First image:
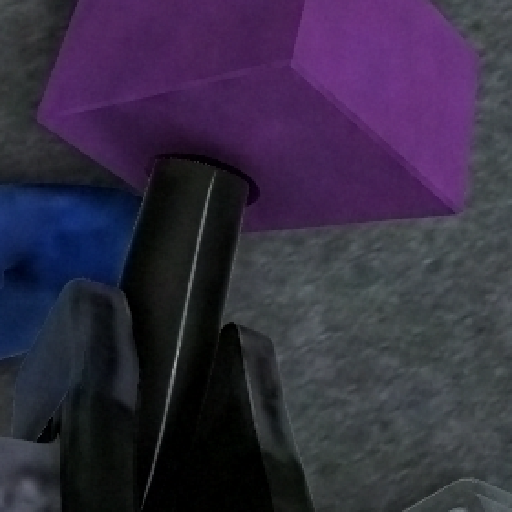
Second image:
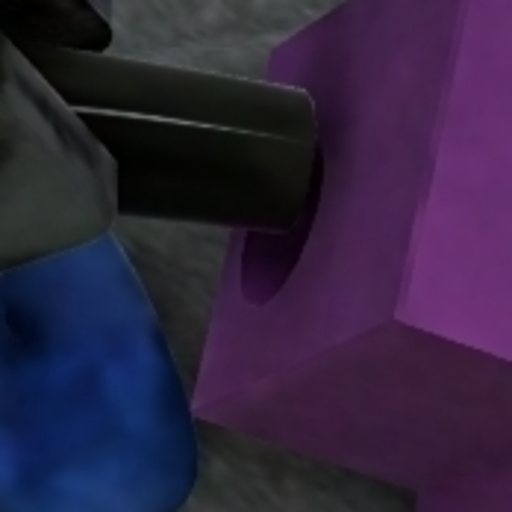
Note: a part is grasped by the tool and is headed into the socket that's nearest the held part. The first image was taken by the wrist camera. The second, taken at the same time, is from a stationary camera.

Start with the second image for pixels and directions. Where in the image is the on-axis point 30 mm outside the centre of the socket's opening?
[6, 121]
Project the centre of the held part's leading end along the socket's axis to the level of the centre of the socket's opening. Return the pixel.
[309, 166]
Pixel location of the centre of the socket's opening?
[281, 220]
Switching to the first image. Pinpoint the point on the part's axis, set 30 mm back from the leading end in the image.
[148, 383]
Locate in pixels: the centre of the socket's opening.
[201, 181]
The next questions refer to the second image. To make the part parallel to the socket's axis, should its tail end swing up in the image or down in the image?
Up
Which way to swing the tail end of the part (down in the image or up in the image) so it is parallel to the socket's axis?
Up
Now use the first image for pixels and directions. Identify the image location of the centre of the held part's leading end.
[202, 173]
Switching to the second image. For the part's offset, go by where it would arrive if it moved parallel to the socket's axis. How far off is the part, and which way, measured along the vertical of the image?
6 mm toward the top
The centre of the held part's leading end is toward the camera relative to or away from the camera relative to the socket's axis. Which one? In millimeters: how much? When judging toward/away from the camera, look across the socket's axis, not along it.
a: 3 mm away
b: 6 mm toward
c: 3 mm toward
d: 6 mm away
c
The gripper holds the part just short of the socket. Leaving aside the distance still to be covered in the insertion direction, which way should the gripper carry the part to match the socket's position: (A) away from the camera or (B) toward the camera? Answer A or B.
A
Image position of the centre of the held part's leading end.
[296, 161]
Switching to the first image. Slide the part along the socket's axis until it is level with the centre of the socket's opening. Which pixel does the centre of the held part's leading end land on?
[204, 163]
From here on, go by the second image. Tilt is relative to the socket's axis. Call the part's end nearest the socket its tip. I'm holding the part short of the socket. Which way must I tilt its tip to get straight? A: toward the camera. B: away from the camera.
B
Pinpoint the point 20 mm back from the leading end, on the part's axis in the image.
[99, 133]
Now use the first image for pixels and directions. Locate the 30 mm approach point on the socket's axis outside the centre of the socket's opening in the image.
[151, 377]
